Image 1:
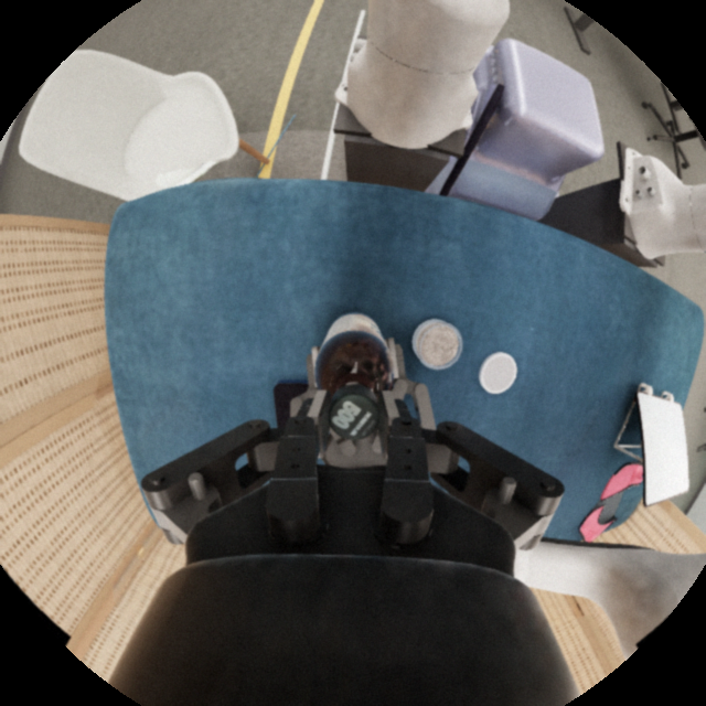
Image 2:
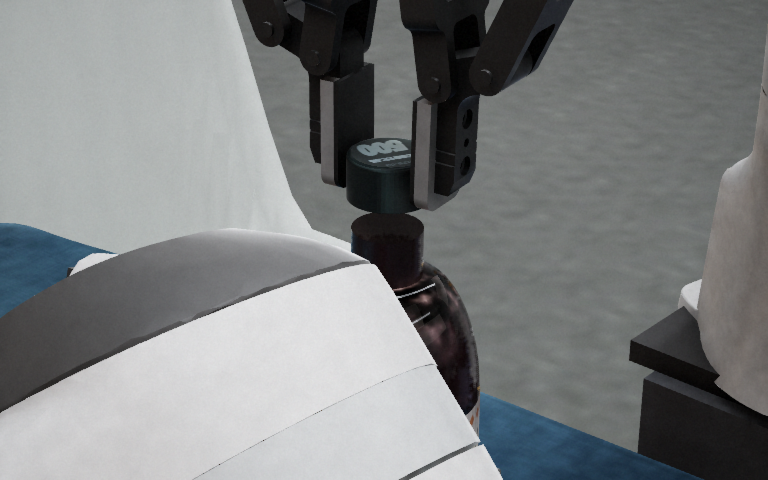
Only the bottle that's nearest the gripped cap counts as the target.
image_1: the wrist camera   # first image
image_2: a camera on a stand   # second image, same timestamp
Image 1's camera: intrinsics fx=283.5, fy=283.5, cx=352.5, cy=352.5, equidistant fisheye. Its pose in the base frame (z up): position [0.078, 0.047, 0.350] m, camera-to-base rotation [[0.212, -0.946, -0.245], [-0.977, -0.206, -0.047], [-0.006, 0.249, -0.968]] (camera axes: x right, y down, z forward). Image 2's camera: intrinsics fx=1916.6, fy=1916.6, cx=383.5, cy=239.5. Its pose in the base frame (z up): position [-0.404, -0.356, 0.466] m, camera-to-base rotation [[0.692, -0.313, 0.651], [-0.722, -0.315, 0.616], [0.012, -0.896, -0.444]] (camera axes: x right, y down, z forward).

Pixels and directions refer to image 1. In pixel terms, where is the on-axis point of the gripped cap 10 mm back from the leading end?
(354, 414)
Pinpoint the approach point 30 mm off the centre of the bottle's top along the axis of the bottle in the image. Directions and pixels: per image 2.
(388, 143)
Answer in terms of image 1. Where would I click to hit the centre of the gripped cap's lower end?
(354, 406)
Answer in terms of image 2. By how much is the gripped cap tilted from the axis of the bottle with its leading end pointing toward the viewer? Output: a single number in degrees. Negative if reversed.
1
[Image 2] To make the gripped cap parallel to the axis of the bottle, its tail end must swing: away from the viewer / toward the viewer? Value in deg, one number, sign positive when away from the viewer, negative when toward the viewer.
-1
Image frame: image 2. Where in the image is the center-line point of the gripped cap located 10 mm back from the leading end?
(389, 168)
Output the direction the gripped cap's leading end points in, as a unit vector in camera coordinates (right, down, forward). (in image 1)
[0.02, -0.23, 0.97]
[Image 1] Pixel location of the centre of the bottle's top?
(354, 400)
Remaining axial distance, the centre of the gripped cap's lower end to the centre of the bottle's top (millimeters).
10.7 mm
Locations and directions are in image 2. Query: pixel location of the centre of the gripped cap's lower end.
(389, 196)
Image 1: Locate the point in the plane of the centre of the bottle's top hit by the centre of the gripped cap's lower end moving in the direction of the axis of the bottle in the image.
(354, 399)
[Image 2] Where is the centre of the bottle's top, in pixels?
(387, 227)
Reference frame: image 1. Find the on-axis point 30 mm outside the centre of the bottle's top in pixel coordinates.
(354, 423)
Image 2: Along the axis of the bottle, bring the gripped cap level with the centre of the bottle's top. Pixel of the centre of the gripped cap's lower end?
(388, 226)
